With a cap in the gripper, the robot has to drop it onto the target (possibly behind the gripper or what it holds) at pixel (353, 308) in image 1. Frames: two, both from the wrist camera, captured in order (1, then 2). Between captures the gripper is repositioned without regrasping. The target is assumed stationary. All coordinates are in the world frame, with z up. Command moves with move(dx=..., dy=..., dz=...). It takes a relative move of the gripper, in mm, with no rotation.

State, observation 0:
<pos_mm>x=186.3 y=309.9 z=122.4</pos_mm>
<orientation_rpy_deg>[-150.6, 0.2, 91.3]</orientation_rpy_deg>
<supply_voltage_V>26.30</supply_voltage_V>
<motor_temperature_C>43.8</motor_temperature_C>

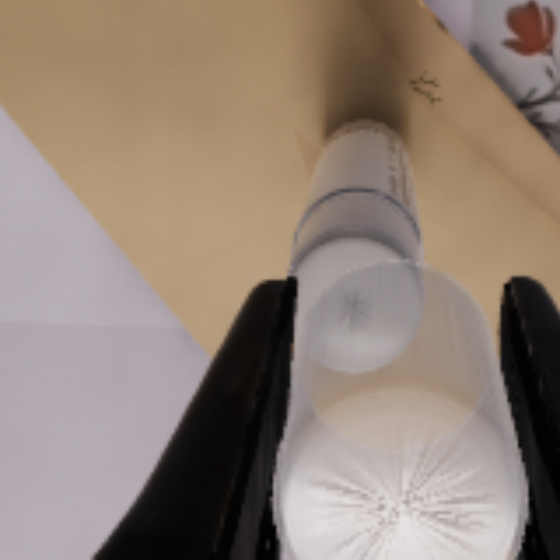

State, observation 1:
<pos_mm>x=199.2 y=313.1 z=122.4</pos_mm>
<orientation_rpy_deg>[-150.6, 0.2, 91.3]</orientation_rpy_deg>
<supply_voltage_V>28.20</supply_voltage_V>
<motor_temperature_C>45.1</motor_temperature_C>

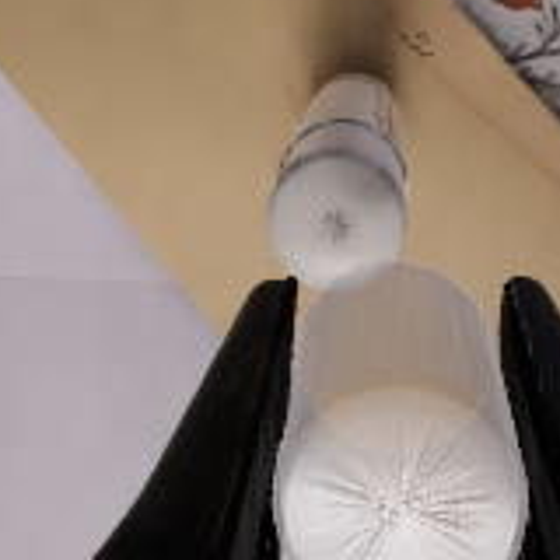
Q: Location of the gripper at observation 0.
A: x=186.3 y=309.9 z=122.4
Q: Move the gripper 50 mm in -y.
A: move(dx=0.0, dy=-50.0, dz=0.0)
